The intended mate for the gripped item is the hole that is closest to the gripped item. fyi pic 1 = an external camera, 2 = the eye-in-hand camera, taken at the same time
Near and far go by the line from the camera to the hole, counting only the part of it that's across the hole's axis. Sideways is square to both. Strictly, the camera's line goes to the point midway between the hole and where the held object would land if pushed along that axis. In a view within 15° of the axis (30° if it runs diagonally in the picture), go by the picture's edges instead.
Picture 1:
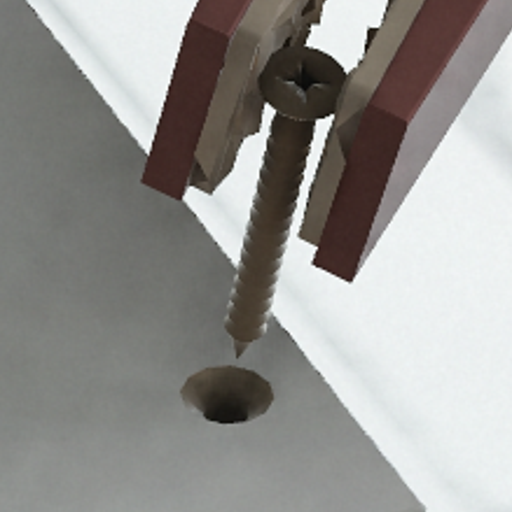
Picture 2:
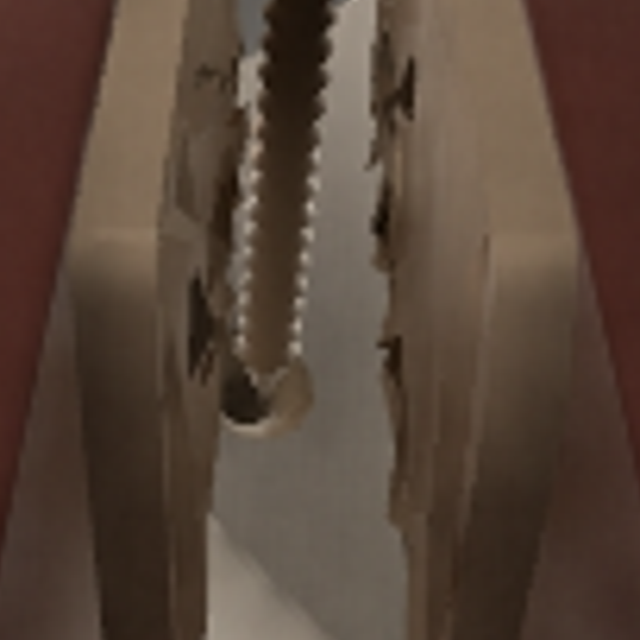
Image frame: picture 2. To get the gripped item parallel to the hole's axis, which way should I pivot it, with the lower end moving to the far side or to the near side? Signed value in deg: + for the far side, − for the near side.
7

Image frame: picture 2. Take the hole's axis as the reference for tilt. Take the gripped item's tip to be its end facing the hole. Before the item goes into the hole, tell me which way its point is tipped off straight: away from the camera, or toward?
Toward

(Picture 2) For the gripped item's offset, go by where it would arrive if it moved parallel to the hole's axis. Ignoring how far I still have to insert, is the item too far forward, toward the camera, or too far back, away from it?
It's too far forward.

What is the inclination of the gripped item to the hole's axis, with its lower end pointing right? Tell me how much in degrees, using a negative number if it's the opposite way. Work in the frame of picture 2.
14

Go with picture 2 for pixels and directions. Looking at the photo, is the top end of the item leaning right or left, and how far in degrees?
Left, 14°

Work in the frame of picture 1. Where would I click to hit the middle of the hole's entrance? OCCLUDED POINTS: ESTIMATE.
(227, 394)

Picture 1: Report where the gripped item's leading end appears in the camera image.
(236, 359)

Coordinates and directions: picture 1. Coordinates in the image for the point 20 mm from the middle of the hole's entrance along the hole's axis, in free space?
(236, 201)

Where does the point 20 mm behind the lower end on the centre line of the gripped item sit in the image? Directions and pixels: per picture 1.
(272, 211)

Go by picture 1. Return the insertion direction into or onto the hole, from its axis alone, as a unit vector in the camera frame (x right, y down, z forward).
[-0.05, 0.82, 0.57]

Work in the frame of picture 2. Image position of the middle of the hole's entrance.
(253, 383)

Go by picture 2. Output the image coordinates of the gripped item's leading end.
(261, 402)

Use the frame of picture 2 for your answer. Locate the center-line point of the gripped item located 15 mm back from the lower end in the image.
(279, 219)

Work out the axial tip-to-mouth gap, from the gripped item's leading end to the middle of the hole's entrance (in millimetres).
2 mm

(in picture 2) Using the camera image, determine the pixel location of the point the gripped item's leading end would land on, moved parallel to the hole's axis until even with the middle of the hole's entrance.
(253, 417)

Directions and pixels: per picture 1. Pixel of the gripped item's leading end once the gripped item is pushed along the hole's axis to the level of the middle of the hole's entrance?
(236, 377)

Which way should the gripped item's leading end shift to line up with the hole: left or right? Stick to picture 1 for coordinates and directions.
left

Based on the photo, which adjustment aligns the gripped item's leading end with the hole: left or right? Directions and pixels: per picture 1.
left
